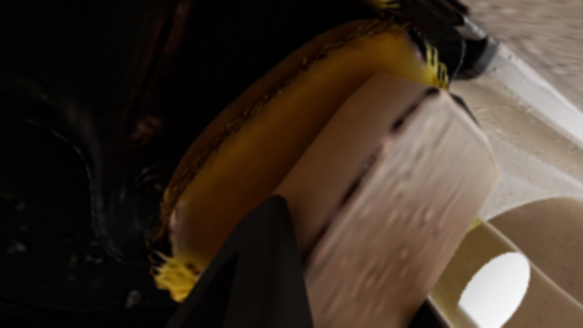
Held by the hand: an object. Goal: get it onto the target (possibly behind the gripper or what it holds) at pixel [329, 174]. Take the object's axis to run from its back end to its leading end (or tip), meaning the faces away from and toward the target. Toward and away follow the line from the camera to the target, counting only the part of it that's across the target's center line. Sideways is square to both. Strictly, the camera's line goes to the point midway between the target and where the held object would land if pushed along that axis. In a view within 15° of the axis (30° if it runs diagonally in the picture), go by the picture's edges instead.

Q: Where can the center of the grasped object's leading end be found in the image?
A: (345, 201)

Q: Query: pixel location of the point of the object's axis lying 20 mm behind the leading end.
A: (372, 239)

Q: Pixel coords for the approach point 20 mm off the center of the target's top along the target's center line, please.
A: (348, 210)

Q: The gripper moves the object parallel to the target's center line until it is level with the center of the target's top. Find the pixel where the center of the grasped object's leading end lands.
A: (340, 192)

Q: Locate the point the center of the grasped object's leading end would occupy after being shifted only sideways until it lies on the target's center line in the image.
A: (333, 183)

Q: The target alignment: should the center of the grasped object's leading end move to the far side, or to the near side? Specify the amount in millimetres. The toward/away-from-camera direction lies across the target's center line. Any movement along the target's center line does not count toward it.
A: 8.7 mm to the near side

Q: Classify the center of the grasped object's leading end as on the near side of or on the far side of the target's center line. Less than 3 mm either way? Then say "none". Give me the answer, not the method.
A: Far side

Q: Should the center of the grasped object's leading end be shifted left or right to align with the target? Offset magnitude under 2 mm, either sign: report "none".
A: none

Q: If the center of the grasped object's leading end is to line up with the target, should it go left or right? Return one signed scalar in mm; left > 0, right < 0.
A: 0.5

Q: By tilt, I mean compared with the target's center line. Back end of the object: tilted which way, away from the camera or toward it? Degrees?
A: Toward the camera, 2°

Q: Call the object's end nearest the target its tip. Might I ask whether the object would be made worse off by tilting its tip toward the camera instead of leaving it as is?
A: No
